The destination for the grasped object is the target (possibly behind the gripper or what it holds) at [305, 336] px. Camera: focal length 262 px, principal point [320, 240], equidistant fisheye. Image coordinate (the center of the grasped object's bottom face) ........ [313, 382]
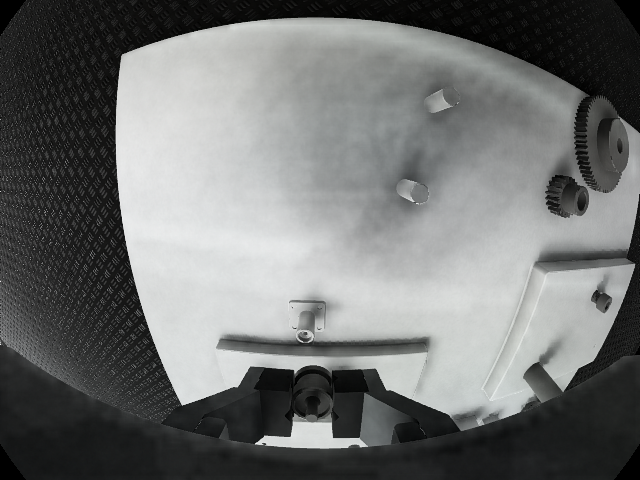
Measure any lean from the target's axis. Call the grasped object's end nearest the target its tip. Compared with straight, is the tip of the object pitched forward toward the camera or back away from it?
The tip is pitched back away from the camera.
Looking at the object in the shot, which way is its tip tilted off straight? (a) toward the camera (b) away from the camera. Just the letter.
b
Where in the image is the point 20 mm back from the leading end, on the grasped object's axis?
[311, 414]
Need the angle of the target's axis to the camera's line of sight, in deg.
39 degrees
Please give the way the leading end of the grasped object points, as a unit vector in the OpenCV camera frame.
[0.00, 0.02, 1.00]
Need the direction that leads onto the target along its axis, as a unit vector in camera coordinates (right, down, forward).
[0.01, -0.30, 0.95]
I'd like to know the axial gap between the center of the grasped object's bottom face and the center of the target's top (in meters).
0.0276 m
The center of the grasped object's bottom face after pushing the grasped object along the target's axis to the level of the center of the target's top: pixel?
[315, 336]
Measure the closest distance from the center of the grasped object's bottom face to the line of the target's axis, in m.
0.0045 m
